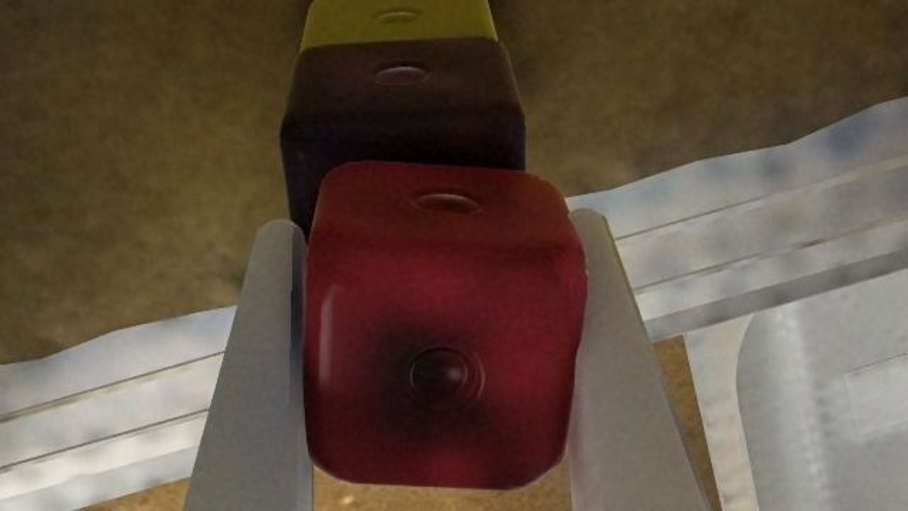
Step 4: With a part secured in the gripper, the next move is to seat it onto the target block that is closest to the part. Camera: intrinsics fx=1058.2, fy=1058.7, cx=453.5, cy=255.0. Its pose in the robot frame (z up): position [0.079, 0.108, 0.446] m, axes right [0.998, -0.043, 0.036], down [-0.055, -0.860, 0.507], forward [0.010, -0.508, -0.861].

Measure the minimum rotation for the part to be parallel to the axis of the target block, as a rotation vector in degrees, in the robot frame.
[7, -1, 0]
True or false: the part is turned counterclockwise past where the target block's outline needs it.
False
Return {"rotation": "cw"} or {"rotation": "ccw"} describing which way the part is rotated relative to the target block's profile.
{"rotation": "cw"}
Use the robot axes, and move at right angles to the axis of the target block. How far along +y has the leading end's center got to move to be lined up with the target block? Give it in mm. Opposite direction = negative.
4.0
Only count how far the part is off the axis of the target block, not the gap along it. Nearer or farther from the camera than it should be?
farther
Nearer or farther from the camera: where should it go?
nearer
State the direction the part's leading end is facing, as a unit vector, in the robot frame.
[-0.01, -0.13, -0.99]
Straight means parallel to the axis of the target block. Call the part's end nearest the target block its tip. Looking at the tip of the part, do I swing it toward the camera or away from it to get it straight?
Toward
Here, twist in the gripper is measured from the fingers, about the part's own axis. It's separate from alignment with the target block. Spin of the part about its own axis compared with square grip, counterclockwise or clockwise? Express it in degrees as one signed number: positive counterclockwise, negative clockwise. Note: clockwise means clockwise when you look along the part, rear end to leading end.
-6
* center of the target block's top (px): (407, 230)
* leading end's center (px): (434, 267)
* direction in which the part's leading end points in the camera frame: [-0.04, -0.39, 0.92]
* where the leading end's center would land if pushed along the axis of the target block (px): (433, 252)
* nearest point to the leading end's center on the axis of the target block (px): (407, 245)
